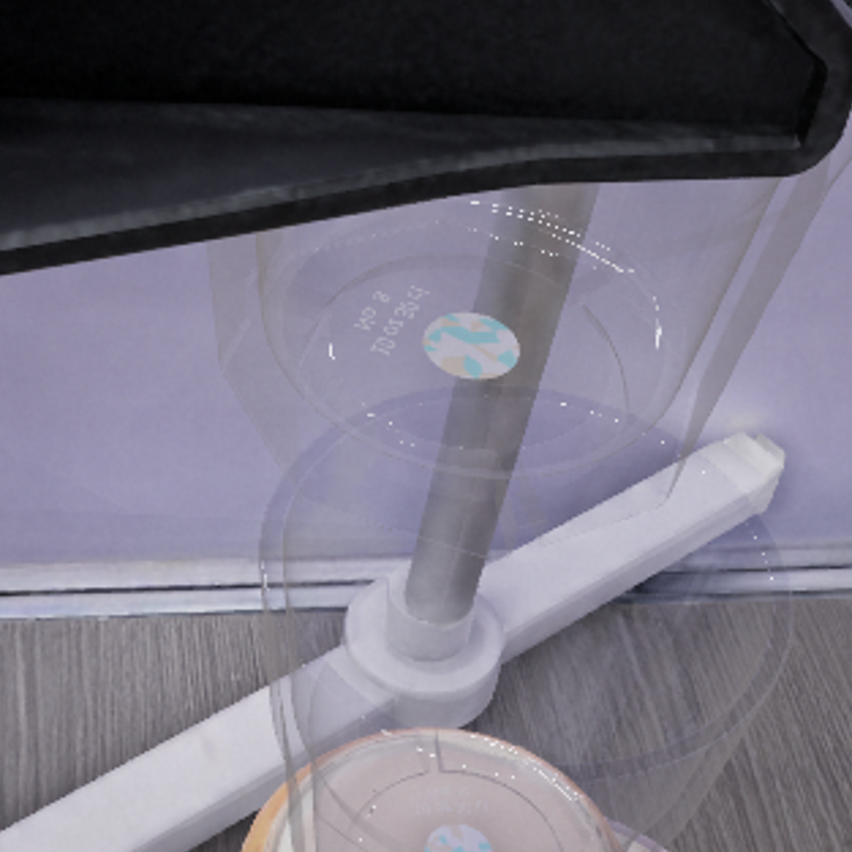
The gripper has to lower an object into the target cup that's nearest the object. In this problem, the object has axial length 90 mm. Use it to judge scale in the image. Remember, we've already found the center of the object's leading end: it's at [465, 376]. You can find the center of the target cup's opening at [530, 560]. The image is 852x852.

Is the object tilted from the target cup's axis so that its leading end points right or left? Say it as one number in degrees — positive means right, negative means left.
-1
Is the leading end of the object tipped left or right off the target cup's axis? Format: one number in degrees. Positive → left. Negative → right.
1
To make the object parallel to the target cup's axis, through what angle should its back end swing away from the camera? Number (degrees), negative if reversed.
3
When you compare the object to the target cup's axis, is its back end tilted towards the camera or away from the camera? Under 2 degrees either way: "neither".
towards
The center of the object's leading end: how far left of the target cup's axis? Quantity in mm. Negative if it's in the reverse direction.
15
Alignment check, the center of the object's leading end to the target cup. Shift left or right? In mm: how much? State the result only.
15 mm right
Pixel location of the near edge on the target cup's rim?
[494, 757]
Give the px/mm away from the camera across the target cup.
4.6
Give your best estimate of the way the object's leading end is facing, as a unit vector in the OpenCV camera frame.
[-0.13, 0.60, 0.79]
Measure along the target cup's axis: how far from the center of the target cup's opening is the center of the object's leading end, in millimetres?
33 mm
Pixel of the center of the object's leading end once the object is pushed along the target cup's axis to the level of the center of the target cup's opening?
[436, 539]
